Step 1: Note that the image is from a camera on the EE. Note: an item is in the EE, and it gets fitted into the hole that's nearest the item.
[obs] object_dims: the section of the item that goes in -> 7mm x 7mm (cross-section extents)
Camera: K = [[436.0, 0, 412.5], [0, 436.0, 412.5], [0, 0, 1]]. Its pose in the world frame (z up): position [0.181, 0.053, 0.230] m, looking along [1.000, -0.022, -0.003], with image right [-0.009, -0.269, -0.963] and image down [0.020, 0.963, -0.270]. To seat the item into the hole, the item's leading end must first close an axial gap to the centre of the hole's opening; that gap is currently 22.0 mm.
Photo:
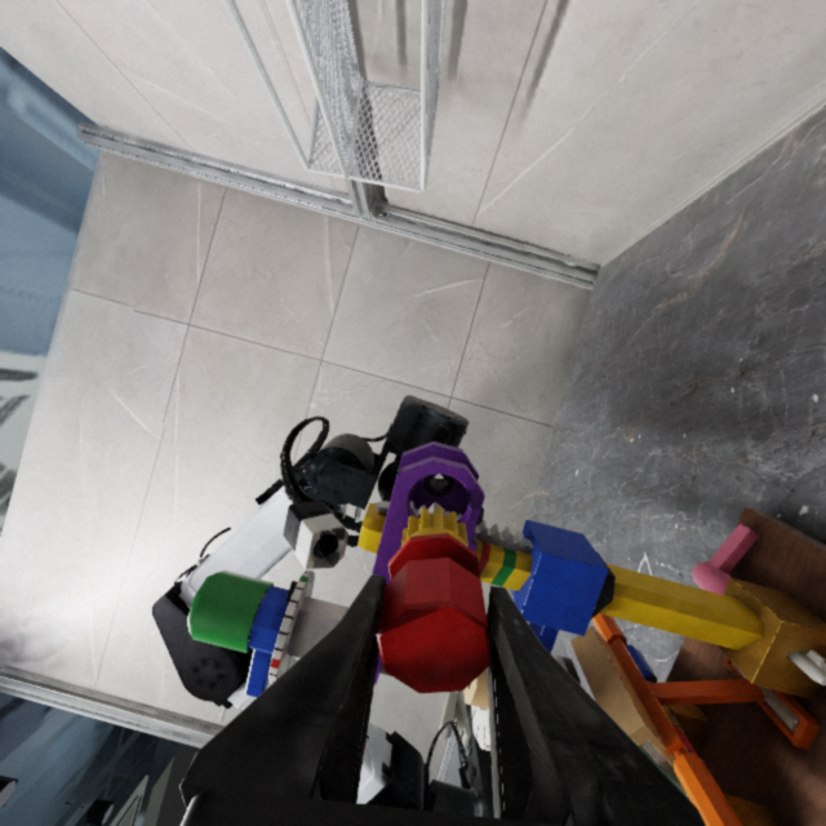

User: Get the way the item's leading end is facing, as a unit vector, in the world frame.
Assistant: [0.95, -0.31, 0.02]
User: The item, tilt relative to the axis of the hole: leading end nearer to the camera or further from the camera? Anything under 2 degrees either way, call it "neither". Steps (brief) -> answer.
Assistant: Leading end at x=435, y=507
50 mm back along its center line: x=434, y=575
If it were straight, that would be at x=435, y=563
The difference has a component of 12.9 px further from the camera
At about 2.55 px/mm, that's 12.9 / 2.55 = 5.1 mm
Its back end leans asin(5.1 / 50) = 6° that way, so its leading end points nearer to the camera
Answer: Nearer
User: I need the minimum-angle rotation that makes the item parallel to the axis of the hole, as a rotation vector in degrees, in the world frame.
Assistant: [0, 1, 6]
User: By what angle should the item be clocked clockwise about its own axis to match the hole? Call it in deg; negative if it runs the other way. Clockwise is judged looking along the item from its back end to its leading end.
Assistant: +8
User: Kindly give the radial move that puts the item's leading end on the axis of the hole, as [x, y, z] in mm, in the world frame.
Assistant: [-1.0, -4.5, -0.5]
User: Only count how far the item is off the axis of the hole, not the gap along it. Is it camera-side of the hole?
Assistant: No.
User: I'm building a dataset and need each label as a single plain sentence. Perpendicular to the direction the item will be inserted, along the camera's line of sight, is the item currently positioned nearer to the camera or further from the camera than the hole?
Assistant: It is positioned further from the camera.
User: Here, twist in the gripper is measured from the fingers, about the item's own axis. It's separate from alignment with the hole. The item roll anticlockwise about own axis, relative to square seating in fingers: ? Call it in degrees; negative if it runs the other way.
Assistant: -34
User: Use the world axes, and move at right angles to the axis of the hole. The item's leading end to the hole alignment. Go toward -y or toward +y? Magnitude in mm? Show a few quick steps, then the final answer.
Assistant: Move to the right ≈ 1.8 mm, along [-0.06, -0.28, -0.96]
Move further from the camera ≈ -4.3 mm, along [0.20, 0.94, -0.29]
y: 1.8 × -0.28 + -4.3 × 0.94 = -4.5 mm
Answer: 4.5 mm -y
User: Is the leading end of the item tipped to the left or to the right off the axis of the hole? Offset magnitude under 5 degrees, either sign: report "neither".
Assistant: neither
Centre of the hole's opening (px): x=438, y=483
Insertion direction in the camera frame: [0.05, -0.18, 0.98]
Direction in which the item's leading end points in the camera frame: [0.05, -0.28, 0.96]
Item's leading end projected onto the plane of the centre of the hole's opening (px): x=435, y=491
